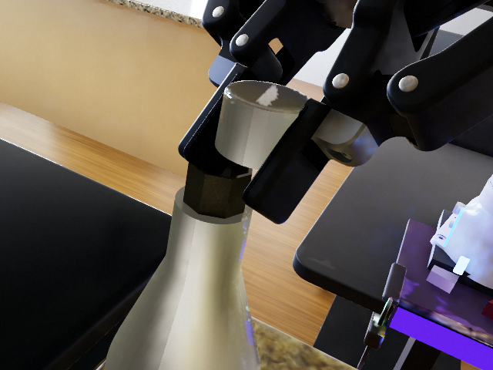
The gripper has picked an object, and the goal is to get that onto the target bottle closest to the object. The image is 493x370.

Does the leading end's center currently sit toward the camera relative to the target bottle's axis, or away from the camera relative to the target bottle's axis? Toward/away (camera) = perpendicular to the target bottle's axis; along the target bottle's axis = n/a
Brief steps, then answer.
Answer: Leading end at x=259, y=149, target bottle at x=221, y=162
Gap along the axis ≈ 12.0 mm
Pushed straight on, it lands at x=252, y=180
Its miss has a component of 11.0 px toward the camera
Scale that way ≈ 1.22 px/mm
Offset = 11.0 / 1.22 = 9.0 mm
Answer: Toward
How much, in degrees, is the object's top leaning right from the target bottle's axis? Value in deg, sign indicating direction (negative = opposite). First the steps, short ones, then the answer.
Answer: Leading end at x=259, y=149
10 mm back along its center line: x=265, y=122
If it were straight, that would be at x=265, y=122
The difference has a component of 0.2 px left
At about 3.0 px/mm, that's 0.2 / 3.0 = 0.1 mm
Its top leans asin(0.1 / 10) = 1° that way, so its leading end points right
Answer: -1
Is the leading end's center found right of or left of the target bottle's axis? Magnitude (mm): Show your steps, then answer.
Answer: Leading end at x=259, y=149, target bottle at x=221, y=162
Gap along the axis ≈ 12.0 mm
Pushed straight on, it lands at x=252, y=180
Its miss has a component of 33.7 px right
Scale that way ≈ 2.74 px/mm
Offset = 33.7 / 2.74 = 12.3 mm
Answer: 12.3 mm right
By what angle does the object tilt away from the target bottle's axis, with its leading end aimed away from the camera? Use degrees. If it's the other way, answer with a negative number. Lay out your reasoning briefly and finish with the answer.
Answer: Leading end at x=259, y=149
10 mm back along its center line: x=265, y=122
If it were straight, that would be at x=265, y=122
The difference has a component of 0.1 px toward the camera
At about 1.02 px/mm, that's 0.1 / 1.02 = 0.1 mm
Its top leans asin(0.1 / 10) = 1° that way, so its leading end points away from the camera
Answer: 1
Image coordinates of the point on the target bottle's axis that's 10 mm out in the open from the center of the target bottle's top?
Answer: x=226, y=138
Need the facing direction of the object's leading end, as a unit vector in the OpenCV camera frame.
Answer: [-0.18, 0.86, 0.48]
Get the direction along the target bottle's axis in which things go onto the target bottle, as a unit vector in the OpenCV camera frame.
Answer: [-0.19, 0.86, 0.47]
